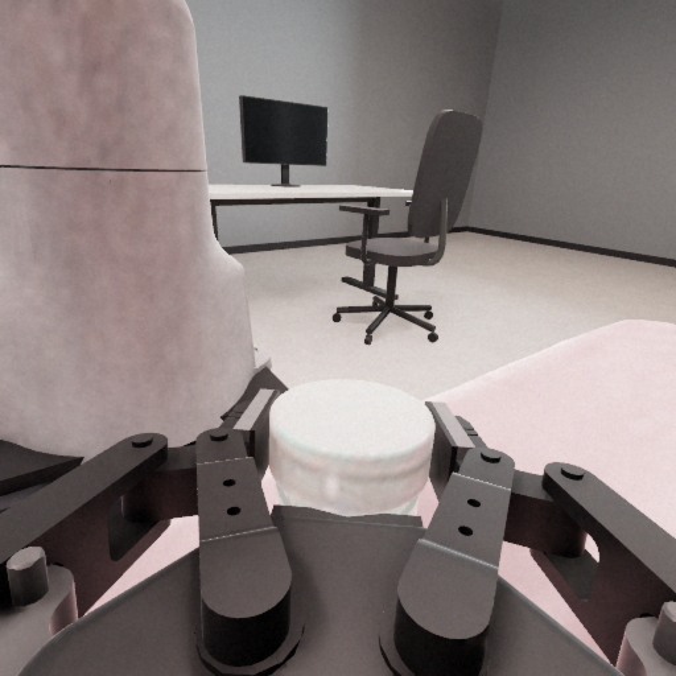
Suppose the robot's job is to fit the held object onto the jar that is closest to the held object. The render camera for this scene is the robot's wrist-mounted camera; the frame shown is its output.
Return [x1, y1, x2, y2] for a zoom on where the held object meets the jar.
[200, 280, 480, 560]
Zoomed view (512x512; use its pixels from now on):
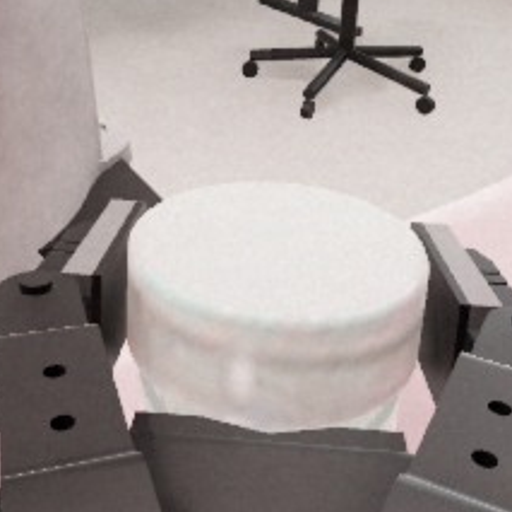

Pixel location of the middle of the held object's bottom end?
[271, 329]

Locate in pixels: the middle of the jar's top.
[270, 354]

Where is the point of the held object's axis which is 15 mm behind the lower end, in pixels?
[276, 259]

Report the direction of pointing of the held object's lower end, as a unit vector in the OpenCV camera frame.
[-0.06, 0.96, 0.28]

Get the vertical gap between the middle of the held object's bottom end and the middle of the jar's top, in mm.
5.5

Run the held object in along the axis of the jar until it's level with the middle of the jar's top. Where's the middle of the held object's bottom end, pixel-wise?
[270, 352]

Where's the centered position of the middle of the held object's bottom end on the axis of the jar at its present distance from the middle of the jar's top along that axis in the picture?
[271, 332]

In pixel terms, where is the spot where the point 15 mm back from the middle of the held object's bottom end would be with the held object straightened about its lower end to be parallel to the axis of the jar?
[275, 265]

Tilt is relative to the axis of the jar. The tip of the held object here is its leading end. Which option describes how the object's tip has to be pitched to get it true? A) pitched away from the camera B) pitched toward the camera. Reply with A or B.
A

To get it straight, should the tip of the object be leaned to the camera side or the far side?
Lean it 7° to the far side.

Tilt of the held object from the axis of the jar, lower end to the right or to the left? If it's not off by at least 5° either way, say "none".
none

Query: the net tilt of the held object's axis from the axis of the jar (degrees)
7
